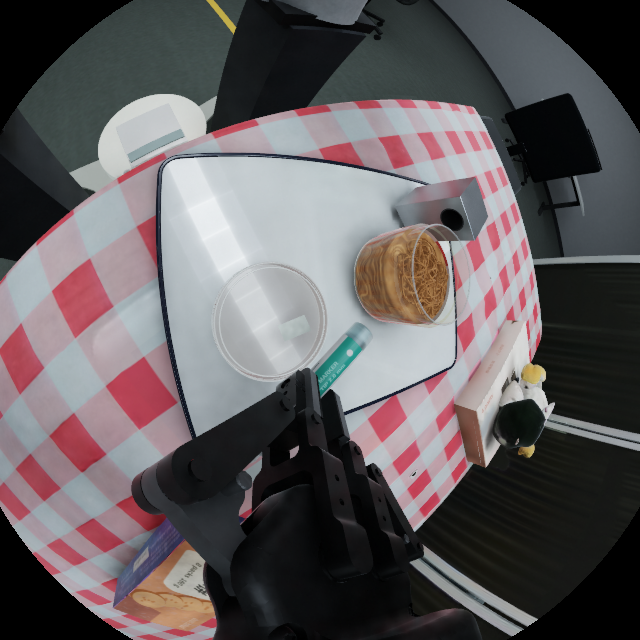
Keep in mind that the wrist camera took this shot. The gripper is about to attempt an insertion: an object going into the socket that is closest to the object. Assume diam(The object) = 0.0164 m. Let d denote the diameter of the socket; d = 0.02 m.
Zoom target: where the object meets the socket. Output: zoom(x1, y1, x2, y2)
zoom(220, 120, 520, 420)
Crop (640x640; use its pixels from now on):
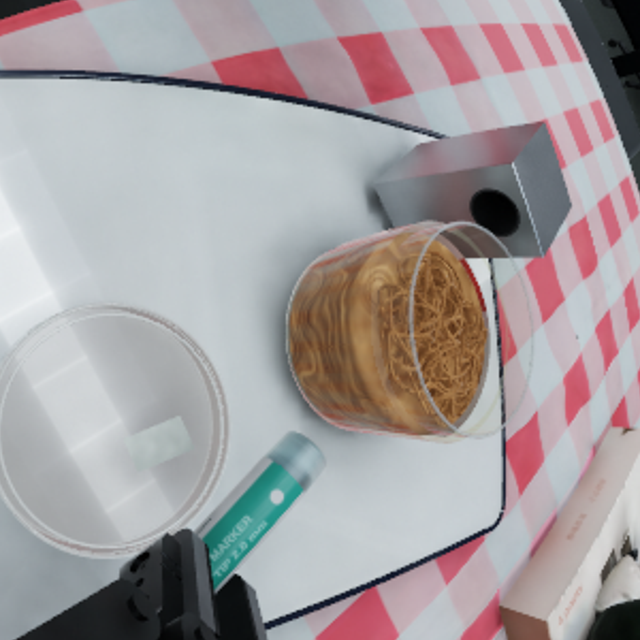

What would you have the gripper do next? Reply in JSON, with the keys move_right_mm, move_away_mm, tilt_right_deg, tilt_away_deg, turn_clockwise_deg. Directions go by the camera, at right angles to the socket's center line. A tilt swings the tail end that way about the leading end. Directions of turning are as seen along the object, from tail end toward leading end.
{"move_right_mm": 0.1, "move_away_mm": -7.4, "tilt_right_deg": 1, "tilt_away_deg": -4, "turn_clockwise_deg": 0}
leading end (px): (308, 446)
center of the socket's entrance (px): (494, 213)
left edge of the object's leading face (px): (289, 429)
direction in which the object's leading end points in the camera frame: [0.67, -0.71, 0.22]
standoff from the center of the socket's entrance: 126.7 mm
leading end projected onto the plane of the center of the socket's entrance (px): (486, 223)
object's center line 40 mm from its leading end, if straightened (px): (218, 550)
